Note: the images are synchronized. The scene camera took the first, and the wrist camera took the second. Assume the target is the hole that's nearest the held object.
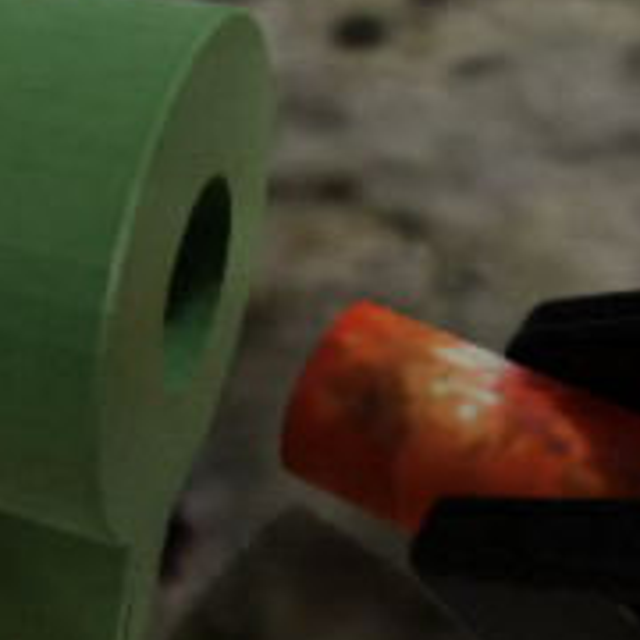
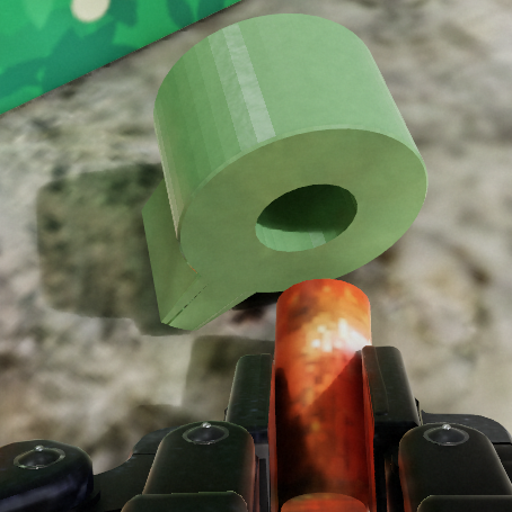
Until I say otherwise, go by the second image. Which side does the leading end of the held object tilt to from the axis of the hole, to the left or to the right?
Right

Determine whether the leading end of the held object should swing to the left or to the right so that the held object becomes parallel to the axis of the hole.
Left

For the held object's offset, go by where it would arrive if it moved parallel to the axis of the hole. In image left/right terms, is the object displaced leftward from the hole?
Yes

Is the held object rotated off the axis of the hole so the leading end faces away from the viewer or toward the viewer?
Away

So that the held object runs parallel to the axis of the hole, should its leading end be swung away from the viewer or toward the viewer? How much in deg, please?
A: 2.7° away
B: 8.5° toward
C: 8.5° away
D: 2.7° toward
B

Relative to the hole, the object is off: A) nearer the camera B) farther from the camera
B

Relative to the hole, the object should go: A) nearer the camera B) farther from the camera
A
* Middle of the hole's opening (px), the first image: [198, 283]
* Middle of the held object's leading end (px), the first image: [330, 388]
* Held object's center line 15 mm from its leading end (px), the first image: [476, 456]
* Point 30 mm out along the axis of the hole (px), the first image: [539, 358]
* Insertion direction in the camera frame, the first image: [-0.90, -0.21, 0.37]
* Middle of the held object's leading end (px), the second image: [323, 307]
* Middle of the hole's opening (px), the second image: [306, 219]
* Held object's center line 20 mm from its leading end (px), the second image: [323, 397]
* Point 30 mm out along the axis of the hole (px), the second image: [352, 352]
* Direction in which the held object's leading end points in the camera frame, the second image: [0.01, -0.71, 0.71]
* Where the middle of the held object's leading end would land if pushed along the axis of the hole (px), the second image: [306, 256]
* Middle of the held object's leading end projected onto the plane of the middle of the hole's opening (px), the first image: [206, 358]
